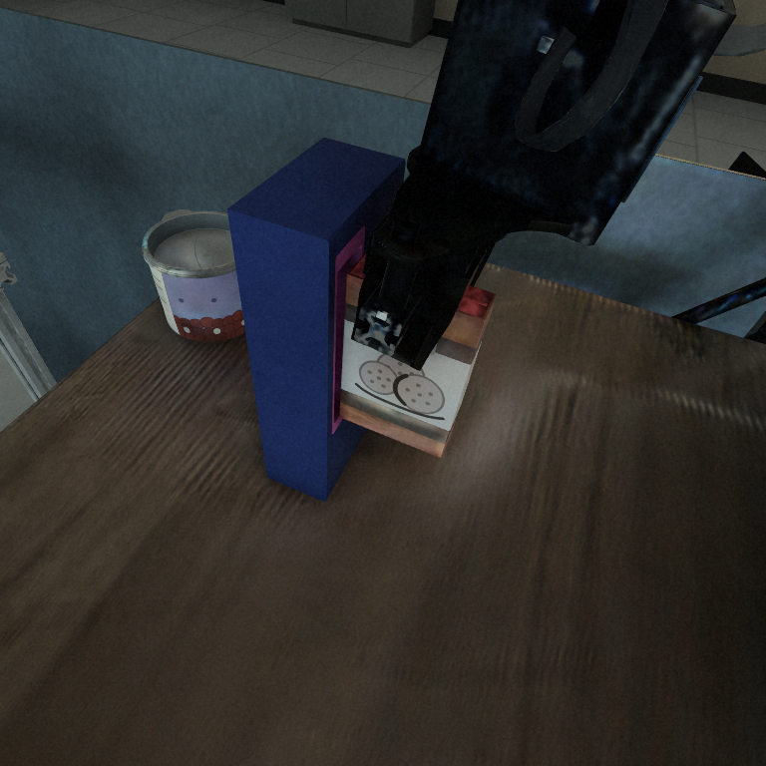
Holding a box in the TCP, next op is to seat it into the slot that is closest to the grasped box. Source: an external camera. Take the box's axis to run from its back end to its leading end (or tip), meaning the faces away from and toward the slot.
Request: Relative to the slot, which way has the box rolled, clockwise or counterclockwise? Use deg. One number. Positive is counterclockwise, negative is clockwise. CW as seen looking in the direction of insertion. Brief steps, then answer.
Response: Across its leading end, its midline runs from (341, 357) to (359, 332)
Matched to the slot, that would run from (341, 356) to (359, 332)
So it's rolled about 0°
Final answer: 0
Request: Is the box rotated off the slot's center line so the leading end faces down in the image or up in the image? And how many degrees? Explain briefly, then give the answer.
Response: Leading end at (350, 344)
30 mm back along its center line: (423, 371)
If it were straight, that would be at (423, 370)
The difference has a component of 1.3 px down in the image
At about 2.68 px/mm, that's 1.3 / 2.68 = 0.5 mm
Its back end leans asin(0.5 / 30) = 1° that way, so its leading end points up in the image
Final answer: Up, 1°
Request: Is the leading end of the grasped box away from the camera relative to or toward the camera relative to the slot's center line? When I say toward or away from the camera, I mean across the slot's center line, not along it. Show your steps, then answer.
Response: Leading end at (350, 344), slot at (346, 344)
Gap along the axis ≈ 2.3 mm
Pushed straight in, it lands at (345, 342)
Its miss has a component of 1.7 px toward the camera
Scale that way ≈ 0.76 px/mm
Offset = 1.7 / 0.76 = 2.2 mm
Final answer: Toward
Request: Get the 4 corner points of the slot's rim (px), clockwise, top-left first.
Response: (362, 242), (352, 394), (333, 425), (337, 271)
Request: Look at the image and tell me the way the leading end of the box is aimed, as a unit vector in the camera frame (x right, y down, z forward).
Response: [-0.92, -0.35, 0.20]
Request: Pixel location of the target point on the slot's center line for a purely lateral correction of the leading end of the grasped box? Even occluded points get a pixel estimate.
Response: (351, 346)
